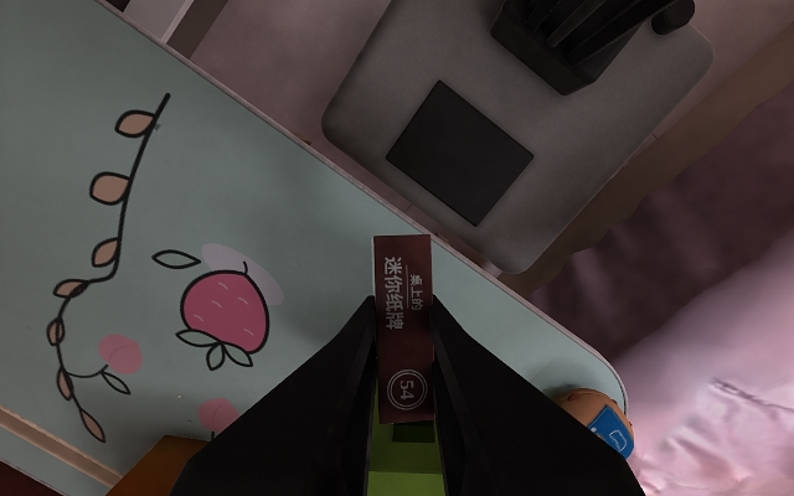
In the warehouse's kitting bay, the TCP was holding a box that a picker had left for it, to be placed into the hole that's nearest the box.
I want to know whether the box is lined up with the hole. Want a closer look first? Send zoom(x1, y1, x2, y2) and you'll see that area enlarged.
zoom(190, 76, 610, 496)
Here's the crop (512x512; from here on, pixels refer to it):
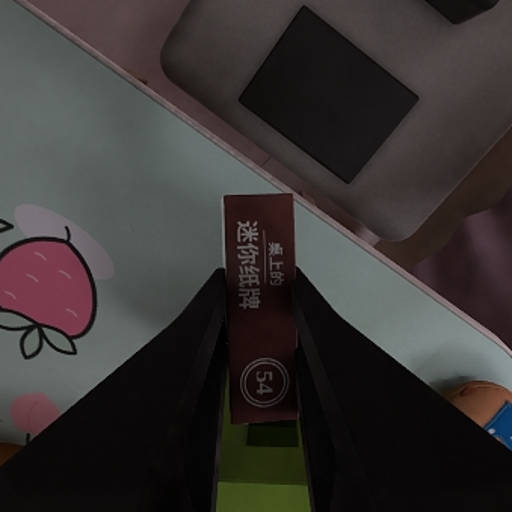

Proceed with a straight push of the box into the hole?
No. Tilt the box's back end 14 degrees closer to the camera, pivoting on its leading end. Turn it 11 degrees clockwise, as seen from its back end. Shift the box 3.6 mm right and 27.2 mm farther from the camera. Then guide it straight in.

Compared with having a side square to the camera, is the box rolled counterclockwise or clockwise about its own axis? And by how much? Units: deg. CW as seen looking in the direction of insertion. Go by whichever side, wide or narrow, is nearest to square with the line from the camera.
6 degrees counterclockwise

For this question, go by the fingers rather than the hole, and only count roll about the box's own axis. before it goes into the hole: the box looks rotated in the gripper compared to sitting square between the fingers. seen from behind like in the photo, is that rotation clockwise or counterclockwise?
counterclockwise

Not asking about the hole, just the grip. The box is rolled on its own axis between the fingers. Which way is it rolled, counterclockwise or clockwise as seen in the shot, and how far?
Counterclockwise, 7°
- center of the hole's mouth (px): (267, 399)
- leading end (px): (257, 386)
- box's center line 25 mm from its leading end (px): (255, 309)
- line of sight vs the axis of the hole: 49 degrees
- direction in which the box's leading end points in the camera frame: [0.03, 1.00, 0.01]
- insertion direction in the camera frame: [0.05, 0.97, 0.24]
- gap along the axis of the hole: 28.4 mm
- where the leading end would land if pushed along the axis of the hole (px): (260, 458)
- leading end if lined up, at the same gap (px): (265, 338)
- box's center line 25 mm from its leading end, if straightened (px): (254, 317)
